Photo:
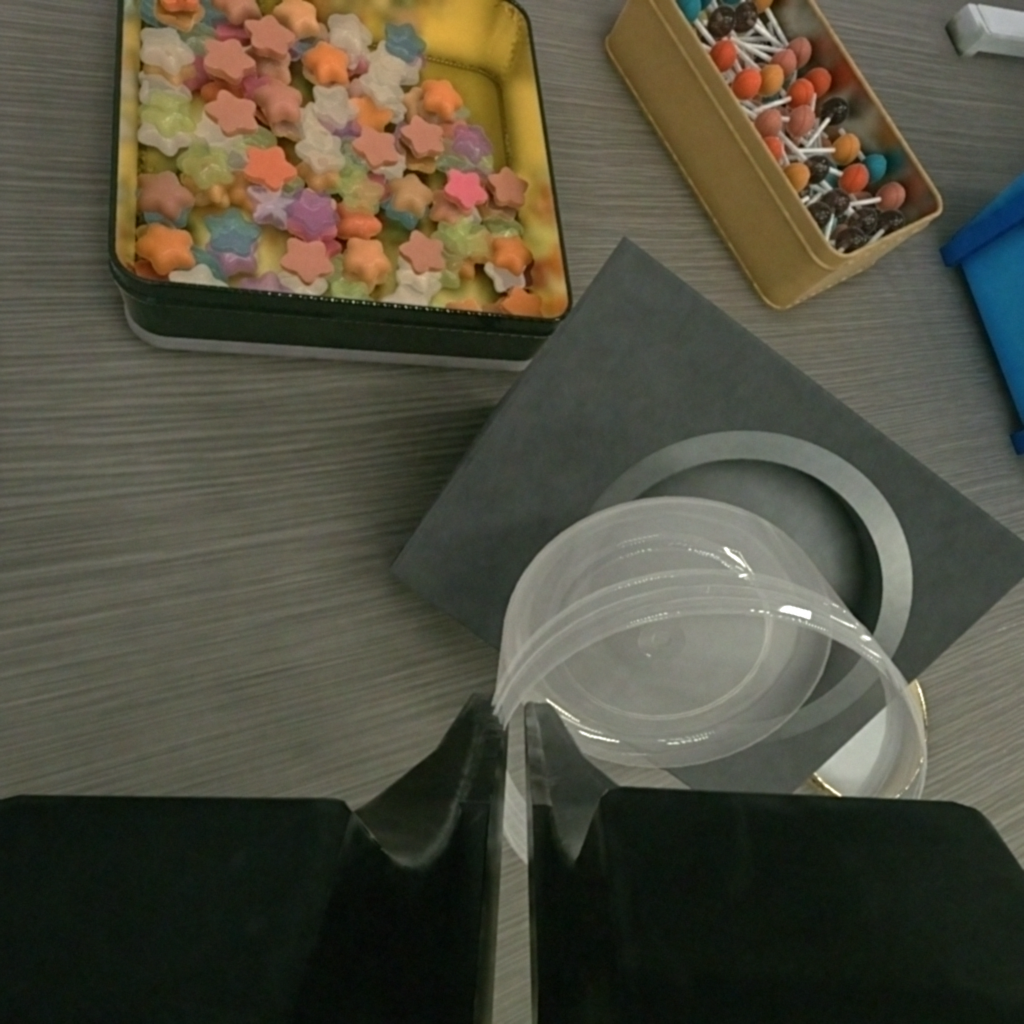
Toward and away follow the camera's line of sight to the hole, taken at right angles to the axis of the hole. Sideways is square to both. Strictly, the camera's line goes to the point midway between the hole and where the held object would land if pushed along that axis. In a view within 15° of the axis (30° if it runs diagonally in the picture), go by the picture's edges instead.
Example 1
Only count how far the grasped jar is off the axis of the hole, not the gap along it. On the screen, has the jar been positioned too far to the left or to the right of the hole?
It has been positioned too far to the left.
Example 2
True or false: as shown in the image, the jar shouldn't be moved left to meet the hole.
True
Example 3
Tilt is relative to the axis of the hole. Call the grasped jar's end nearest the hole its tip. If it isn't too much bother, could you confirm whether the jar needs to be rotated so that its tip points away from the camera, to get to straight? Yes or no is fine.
Yes
